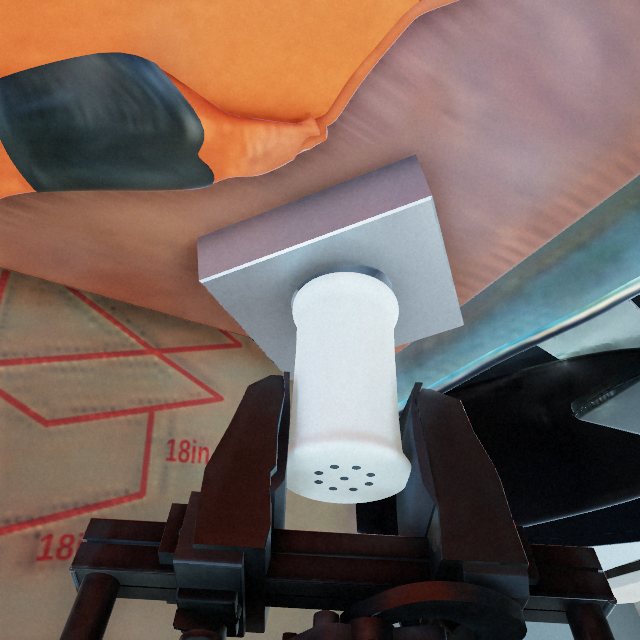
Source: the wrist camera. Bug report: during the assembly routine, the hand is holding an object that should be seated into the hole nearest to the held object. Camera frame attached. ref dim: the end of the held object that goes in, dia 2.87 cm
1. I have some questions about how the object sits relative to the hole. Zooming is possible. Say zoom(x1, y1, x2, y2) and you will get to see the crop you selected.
zoom(120, 160, 510, 550)
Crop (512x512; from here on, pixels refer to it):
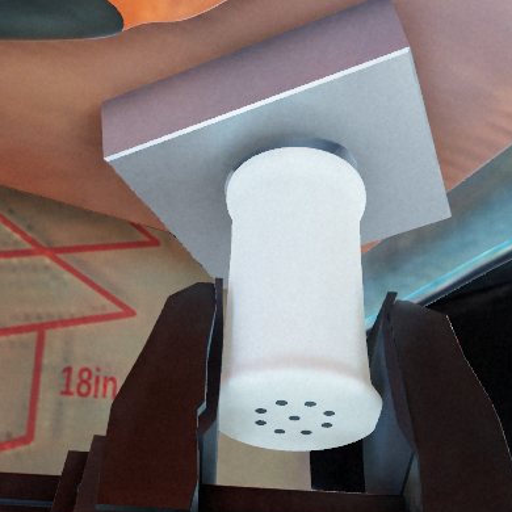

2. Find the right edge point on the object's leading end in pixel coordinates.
(365, 186)

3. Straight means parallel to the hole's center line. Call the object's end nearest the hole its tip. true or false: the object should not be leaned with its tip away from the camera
true

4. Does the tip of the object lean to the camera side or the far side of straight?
It leans to the far side, by 7°.

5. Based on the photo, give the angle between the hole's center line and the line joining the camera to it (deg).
54 degrees

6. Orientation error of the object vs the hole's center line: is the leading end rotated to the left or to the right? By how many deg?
right, 10 degrees

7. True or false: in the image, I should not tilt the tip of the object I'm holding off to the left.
False

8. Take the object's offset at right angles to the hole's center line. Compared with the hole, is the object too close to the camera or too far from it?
Too close

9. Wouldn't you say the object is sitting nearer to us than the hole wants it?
Yes

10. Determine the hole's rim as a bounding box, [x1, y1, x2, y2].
[225, 137, 357, 220]

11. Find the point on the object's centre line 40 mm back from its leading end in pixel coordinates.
(294, 366)

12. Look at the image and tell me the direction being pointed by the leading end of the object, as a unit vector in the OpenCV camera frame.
[0.03, -0.77, 0.64]

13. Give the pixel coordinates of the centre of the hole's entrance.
(291, 182)

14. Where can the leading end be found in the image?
(295, 193)

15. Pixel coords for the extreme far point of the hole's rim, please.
(299, 218)

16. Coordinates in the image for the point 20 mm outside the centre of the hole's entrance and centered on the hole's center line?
(308, 258)

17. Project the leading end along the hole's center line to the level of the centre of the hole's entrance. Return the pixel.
(289, 165)
